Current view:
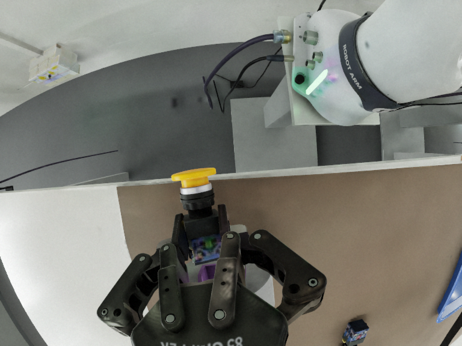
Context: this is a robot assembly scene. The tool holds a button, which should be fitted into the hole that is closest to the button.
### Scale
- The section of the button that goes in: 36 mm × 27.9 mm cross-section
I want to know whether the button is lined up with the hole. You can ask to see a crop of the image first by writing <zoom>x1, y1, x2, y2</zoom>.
<zoom>80, 120, 270, 310</zoom>
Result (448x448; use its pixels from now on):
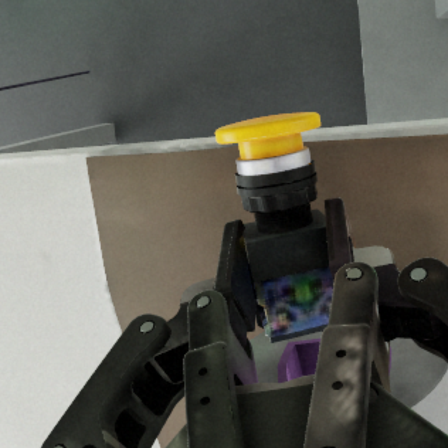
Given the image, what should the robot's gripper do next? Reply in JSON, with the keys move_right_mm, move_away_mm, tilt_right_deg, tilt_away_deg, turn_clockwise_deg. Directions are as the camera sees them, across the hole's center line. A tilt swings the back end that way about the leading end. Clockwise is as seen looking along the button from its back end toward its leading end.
{"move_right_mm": 8.0, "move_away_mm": -0.2, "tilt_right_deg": -1, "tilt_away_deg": -1, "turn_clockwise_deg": 16}
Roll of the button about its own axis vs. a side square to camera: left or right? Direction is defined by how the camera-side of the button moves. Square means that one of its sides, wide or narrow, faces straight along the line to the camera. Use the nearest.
right
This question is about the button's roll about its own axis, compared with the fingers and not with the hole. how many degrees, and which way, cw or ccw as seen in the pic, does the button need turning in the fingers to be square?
17° cw
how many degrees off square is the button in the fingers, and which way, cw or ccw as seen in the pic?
17° ccw
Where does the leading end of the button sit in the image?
[303, 318]
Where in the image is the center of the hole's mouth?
[334, 358]
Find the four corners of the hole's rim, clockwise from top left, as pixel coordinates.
[290, 345], [379, 332], [385, 372], [282, 386]
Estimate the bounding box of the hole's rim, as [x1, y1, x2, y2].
[282, 332, 385, 386]
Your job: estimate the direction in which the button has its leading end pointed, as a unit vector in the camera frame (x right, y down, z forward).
[0.15, 0.99, 0.08]
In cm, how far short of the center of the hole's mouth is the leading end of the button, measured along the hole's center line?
2.08 cm
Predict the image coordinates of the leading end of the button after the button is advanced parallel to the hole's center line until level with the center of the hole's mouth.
[314, 362]
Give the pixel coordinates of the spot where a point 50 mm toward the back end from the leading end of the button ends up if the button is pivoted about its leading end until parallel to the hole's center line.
[277, 195]
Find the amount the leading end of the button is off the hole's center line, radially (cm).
0.80 cm
